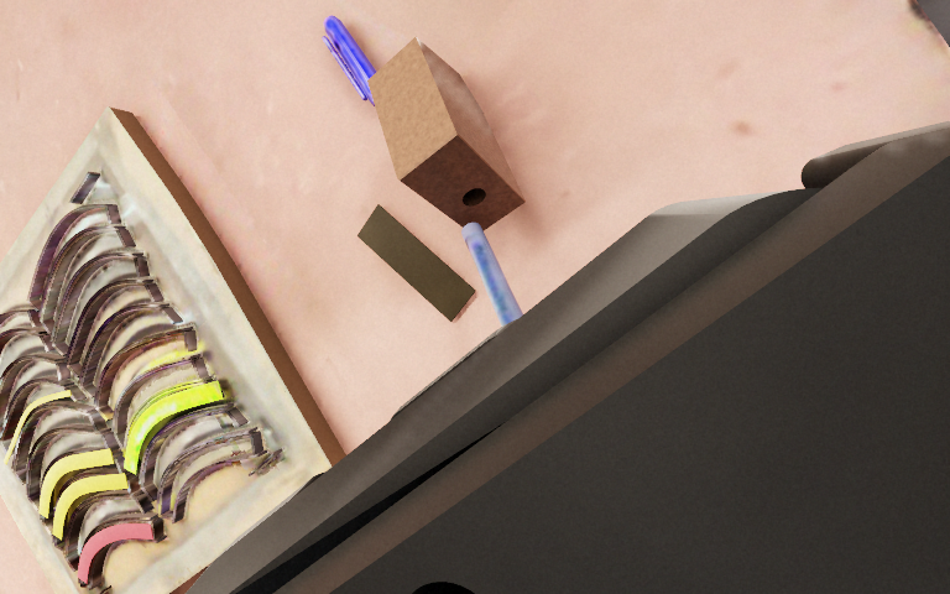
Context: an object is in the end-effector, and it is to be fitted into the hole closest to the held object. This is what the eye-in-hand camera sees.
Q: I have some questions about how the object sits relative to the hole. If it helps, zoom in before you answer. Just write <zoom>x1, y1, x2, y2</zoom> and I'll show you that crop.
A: <zoom>410, 160, 580, 330</zoom>
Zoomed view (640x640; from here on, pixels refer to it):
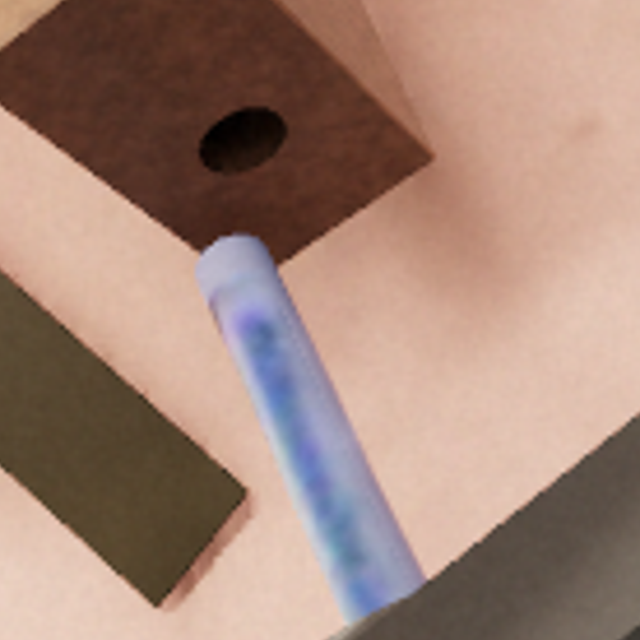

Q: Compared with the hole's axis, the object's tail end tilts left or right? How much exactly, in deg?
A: right, 3 degrees

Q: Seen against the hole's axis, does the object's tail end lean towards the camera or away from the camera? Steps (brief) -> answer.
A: Leading end at (232, 267)
30 mm back along its center line: (332, 478)
If it were straight, that would be at (330, 520)
The difference has a component of 32.3 px towards the camera
At about 5.8 px/mm, that's 32.3 / 5.8 = 5.6 mm
Its tail end leans asin(5.6 / 30) = 11° that way, so its leading end points away from the camera
=> towards

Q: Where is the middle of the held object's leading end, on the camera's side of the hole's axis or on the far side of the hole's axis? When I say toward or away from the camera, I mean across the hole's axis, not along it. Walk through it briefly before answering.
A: Leading end at (232, 267), hole at (242, 141)
Gap along the axis ≈ 5.5 mm
Pushed straight in, it lands at (216, 225)
Its miss has a component of 67.8 px away from the camera
Scale that way ≈ 6.87 px/mm
Offset = 67.8 / 6.87 = 9.9 mm
=> far side

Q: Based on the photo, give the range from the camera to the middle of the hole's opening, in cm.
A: 17.8 cm

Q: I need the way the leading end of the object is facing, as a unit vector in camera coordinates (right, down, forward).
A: [-0.29, -0.69, 0.66]

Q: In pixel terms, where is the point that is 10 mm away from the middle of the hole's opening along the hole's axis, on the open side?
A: (275, 219)
